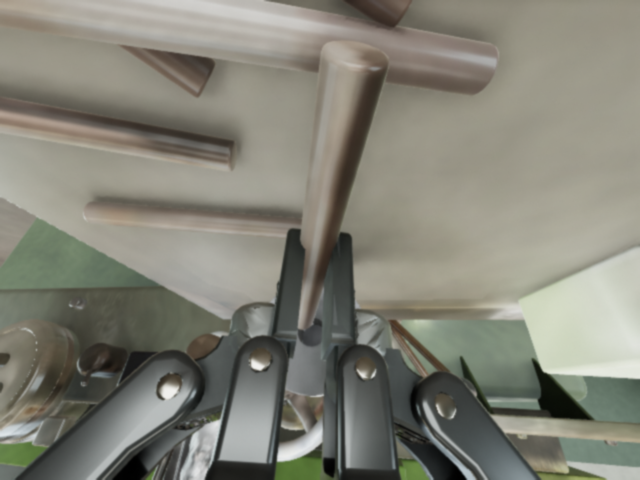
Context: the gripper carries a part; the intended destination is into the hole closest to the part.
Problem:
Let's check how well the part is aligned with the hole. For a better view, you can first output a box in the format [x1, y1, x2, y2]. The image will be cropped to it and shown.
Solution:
[270, 290, 370, 390]
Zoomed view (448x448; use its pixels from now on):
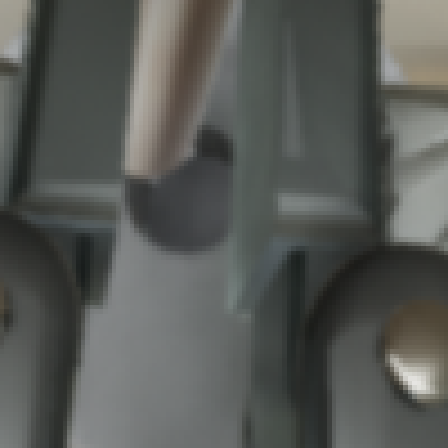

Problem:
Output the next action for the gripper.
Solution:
Tilt the part's tail end 12.2 degrees left and 6.1 degrees down in the image, pivoting on its leading end. Shift the part 3.9 mm right and 4.3 mm down in the image. Then slide it straight in.
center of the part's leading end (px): (144,130)
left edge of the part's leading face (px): (94,127)
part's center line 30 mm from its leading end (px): (167,21)
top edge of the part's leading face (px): (146,82)
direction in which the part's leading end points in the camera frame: [-0.13, 0.60, 0.79]
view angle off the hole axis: 13.9 degrees

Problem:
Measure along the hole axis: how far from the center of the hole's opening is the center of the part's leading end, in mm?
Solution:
Can't tell exactly when looking along the axis: roughly 0 to 17 mm. A side view would settle it.
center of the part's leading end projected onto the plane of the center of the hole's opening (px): (156,152)
